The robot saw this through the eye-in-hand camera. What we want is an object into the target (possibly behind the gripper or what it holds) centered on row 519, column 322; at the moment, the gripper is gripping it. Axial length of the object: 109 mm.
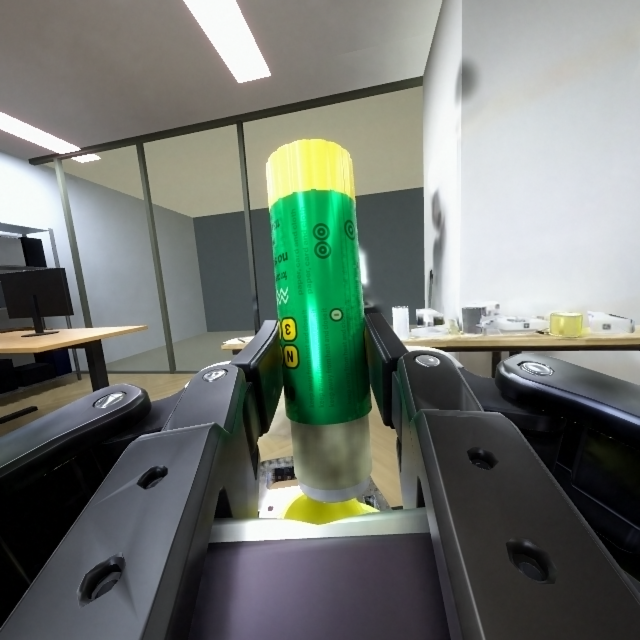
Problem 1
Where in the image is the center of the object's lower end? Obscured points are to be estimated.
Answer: [334, 479]

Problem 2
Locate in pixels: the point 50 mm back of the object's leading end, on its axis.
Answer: [322, 336]

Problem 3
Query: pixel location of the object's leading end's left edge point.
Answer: [298, 483]

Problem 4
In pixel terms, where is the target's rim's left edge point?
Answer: [282, 522]

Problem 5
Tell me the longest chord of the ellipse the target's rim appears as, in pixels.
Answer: 79 px

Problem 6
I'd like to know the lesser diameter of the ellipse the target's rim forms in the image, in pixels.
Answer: 69 px

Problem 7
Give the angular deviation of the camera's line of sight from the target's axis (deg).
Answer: 45 degrees

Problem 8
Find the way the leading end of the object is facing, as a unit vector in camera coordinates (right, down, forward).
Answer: [0.08, 1.00, -0.02]

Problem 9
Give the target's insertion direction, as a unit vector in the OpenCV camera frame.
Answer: [0.07, 0.99, 0.13]

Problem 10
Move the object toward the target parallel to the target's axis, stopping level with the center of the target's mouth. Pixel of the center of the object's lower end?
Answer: [336, 518]

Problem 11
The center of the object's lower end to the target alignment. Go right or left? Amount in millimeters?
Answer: left, 5.3 mm

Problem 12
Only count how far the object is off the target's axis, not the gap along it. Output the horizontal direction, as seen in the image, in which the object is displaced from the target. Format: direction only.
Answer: right

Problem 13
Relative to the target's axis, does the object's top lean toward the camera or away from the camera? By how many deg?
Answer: away, 9 degrees

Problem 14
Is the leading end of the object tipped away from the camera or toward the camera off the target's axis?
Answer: toward
